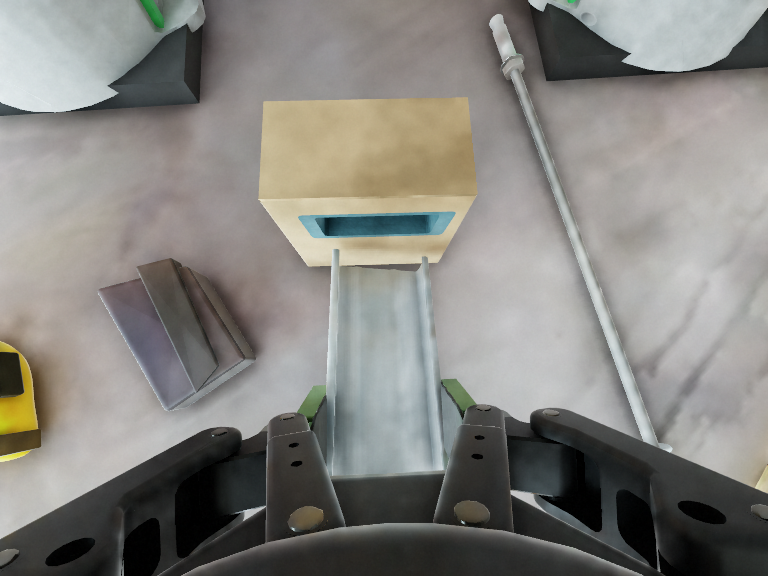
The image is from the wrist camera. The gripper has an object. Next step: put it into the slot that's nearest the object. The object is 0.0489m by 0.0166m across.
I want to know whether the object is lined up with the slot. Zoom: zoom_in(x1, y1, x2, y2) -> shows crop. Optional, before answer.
zoom_in(220, 160, 580, 520)
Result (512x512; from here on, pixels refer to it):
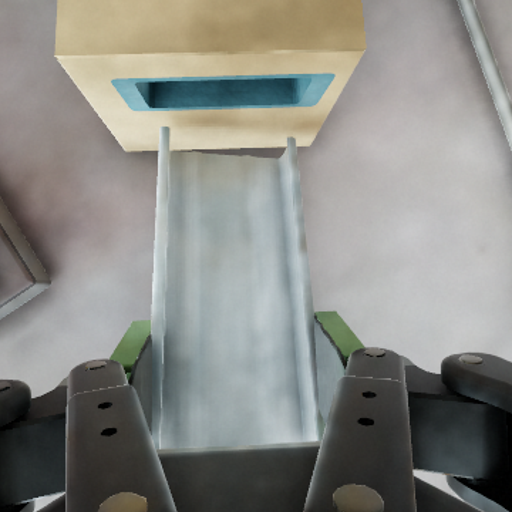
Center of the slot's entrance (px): (223, 93)
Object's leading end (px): (225, 144)
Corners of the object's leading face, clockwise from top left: (160, 125), (296, 137), (283, 160), (157, 150)
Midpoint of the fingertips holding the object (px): (236, 349)
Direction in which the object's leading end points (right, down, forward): [-0.03, -0.89, 0.45]
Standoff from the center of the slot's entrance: 9 mm
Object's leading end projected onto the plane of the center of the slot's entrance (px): (225, 119)
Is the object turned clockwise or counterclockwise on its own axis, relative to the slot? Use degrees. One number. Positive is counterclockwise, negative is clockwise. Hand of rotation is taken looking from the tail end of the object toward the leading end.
-11
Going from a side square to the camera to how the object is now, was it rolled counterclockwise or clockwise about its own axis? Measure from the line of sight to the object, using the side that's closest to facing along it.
Clockwise
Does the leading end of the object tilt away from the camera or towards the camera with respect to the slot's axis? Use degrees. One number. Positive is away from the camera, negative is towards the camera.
14
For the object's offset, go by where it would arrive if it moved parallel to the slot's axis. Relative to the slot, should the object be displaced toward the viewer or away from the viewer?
Toward the viewer
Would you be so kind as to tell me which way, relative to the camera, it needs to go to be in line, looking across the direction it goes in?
Toward the camera
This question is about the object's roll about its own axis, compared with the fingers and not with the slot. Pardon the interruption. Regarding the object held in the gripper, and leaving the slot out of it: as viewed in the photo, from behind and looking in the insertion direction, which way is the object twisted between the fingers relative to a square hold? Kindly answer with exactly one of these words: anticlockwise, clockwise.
clockwise
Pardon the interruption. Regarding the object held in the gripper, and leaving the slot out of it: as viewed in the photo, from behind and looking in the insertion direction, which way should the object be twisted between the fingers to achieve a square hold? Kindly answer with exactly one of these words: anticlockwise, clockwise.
anticlockwise
